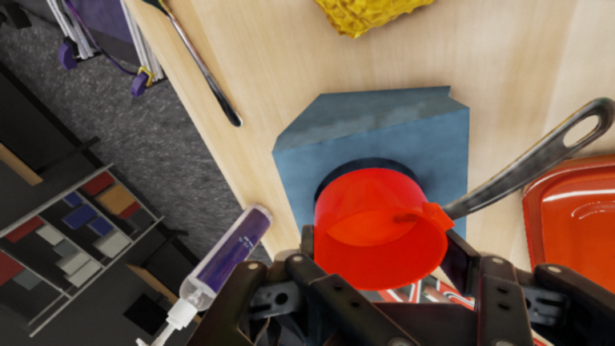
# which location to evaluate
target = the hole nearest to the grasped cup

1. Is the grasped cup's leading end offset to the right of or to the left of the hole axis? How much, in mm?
0.3 mm left
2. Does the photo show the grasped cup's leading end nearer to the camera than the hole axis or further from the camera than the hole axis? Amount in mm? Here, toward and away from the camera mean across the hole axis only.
1.0 mm nearer
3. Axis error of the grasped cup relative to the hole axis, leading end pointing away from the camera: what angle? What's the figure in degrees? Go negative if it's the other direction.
-7.1
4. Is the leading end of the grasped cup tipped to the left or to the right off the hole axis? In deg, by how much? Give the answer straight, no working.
2.7° right
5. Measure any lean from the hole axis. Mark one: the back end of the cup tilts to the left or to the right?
left
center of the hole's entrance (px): (367, 207)
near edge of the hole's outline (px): (354, 159)
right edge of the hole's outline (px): (424, 193)
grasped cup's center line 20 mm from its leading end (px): (373, 233)
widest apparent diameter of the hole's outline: 112 px
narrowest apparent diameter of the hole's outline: 90 px
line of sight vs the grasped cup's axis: 45.0°
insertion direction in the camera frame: [0.03, -0.48, 0.88]
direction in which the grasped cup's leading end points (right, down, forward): [0.04, -0.59, 0.81]
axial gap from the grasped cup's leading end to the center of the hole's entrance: 4.6 mm
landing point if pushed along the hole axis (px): (367, 206)
